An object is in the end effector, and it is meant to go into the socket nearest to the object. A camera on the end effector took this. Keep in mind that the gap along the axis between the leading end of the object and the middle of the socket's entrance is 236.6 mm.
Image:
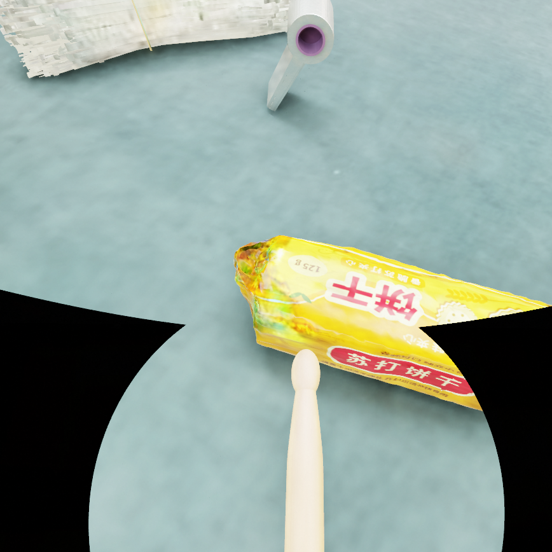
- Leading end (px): (305, 349)
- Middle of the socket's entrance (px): (310, 40)
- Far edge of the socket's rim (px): (310, 53)
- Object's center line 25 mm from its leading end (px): (305, 403)
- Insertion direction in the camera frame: [0.00, -0.92, 0.39]
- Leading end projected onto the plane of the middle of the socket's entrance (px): (310, 37)
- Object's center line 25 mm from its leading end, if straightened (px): (305, 403)
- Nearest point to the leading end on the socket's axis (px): (306, 351)

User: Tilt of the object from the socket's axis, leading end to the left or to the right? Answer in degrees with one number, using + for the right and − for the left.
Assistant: 0

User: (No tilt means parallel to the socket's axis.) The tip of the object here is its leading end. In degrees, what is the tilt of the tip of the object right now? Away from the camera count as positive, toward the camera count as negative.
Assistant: +2°

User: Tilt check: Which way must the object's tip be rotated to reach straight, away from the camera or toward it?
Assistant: The tip must be rotated 2° toward the camera.

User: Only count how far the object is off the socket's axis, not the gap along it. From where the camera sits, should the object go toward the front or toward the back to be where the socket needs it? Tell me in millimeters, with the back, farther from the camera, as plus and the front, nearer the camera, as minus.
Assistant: +2.4 mm

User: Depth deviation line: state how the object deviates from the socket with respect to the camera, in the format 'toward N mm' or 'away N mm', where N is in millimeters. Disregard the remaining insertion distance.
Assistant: toward 2.4 mm
